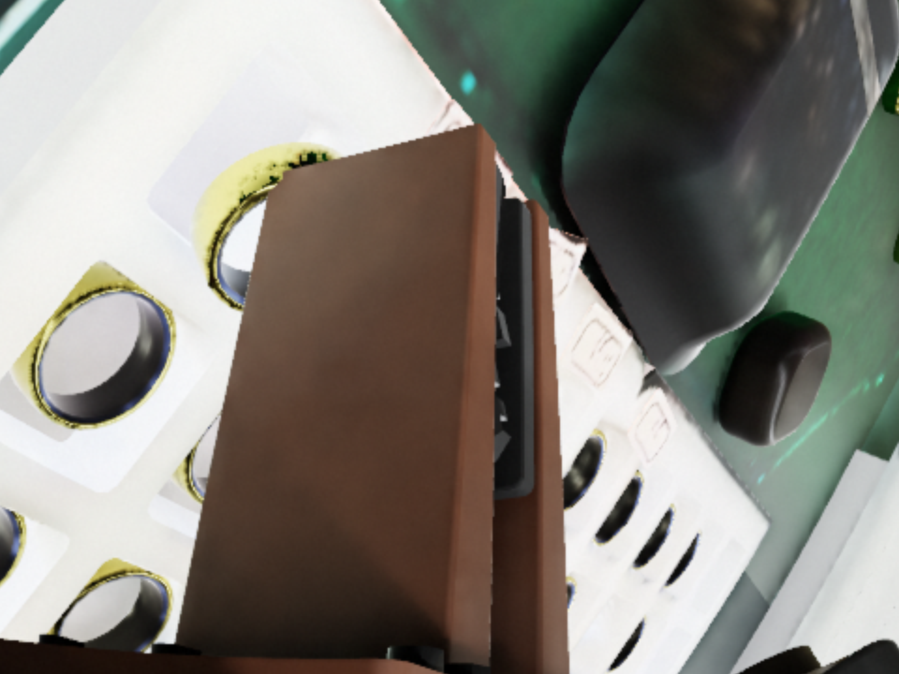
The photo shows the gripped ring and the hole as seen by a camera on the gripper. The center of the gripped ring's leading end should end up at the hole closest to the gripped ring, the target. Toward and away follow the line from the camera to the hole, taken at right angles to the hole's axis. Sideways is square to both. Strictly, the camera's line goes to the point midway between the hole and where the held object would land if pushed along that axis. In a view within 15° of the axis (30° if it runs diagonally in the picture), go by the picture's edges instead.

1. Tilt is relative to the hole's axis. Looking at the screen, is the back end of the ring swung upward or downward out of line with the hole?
downward
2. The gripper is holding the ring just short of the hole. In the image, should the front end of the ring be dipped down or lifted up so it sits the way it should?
down
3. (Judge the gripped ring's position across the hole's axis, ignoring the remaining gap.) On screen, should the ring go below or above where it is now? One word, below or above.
above
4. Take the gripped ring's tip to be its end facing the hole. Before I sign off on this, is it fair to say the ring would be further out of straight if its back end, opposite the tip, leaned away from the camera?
No
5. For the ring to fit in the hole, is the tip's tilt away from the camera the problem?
Yes
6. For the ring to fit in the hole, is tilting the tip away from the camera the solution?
No
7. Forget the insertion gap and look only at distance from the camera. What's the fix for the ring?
Move it away from the camera.
